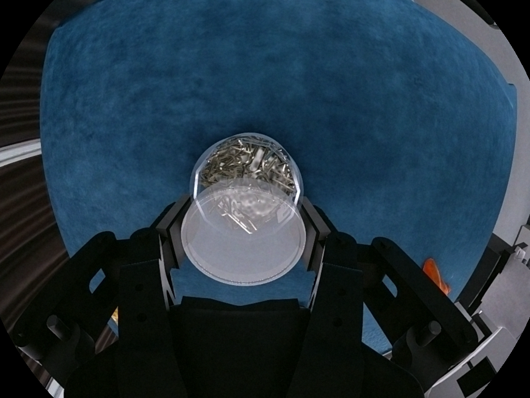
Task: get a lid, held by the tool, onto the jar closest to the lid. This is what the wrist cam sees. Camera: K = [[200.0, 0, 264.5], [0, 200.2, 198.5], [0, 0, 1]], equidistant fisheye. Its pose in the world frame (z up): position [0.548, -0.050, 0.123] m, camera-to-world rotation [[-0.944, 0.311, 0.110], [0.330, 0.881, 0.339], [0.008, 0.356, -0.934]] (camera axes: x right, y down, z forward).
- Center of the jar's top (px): [245, 194]

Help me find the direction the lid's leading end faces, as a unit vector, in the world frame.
[0.02, -0.10, -0.99]
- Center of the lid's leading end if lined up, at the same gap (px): [244, 197]
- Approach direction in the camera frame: [-0.01, -0.36, 0.93]

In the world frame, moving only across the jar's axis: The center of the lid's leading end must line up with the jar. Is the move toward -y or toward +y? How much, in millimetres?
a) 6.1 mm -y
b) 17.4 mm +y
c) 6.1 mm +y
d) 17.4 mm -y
d
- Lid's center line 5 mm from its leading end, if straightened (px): [242, 239]
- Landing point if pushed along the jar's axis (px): [244, 229]

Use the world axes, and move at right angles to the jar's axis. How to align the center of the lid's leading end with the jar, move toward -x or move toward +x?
-x
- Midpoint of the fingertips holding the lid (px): [244, 212]

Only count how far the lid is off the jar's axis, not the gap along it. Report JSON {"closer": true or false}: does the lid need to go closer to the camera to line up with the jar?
{"closer": true}

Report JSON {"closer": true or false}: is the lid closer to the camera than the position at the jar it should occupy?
{"closer": false}

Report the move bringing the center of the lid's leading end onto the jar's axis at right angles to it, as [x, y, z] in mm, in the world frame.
[-7.5, -17.4, 0.0]

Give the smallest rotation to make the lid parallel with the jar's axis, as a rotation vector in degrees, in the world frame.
[6, 1, 0]
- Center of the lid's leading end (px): [243, 234]

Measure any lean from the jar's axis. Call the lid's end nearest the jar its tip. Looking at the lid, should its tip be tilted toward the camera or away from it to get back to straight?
away

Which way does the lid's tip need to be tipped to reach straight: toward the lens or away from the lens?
Away from the lens, by 4°.
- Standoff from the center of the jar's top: 4.4 mm
